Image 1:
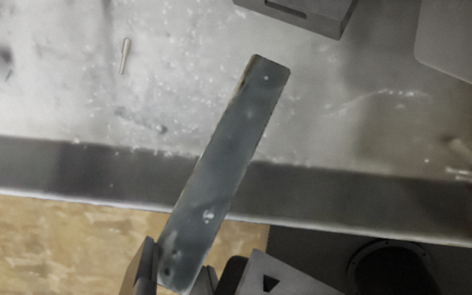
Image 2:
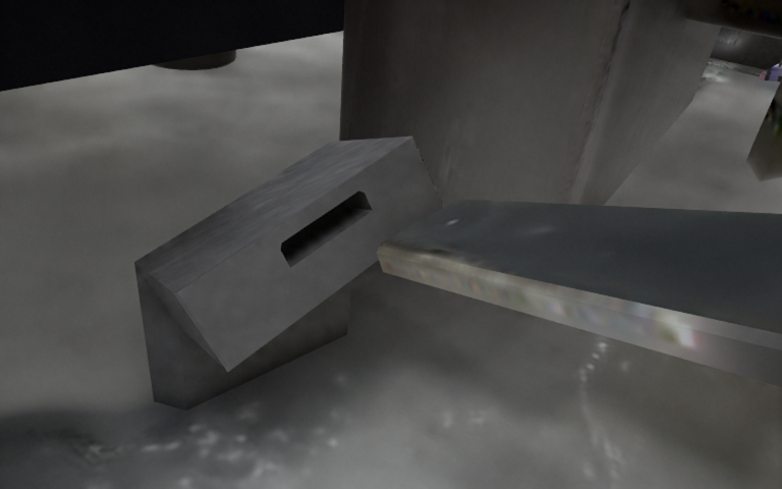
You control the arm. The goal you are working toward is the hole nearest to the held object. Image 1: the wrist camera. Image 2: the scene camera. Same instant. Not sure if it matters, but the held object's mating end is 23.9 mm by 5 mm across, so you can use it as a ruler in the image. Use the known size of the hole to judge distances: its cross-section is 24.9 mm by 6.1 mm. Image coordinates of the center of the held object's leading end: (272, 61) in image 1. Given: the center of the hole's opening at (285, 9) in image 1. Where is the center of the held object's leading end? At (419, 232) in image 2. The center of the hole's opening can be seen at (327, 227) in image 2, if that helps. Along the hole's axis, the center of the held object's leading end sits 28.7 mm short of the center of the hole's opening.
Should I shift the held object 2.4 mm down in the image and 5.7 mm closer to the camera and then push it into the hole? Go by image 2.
No. Roll the held object 7 degrees counterclockwise, as seen from its tail end. Then make that move, and slide it straight in.

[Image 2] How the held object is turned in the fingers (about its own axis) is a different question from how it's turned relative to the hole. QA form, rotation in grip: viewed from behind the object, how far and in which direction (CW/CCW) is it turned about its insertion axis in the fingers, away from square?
24° CCW

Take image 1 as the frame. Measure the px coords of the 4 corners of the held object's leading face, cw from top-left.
(253, 51), (291, 67), (291, 71), (253, 55)

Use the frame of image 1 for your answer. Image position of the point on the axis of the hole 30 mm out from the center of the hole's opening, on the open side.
(261, 58)

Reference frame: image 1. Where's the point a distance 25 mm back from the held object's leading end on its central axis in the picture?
(252, 103)

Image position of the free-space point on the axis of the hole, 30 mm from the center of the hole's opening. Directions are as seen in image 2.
(396, 241)

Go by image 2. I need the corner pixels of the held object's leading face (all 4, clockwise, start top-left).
(370, 247), (456, 197), (463, 220), (379, 270)

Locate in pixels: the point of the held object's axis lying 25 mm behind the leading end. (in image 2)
(507, 245)

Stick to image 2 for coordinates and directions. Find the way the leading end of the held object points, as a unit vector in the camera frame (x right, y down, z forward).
[-0.54, -0.10, 0.84]

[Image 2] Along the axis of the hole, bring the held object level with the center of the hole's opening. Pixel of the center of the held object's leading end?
(350, 221)

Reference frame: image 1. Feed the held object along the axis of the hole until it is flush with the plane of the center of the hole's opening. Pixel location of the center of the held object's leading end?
(295, 14)
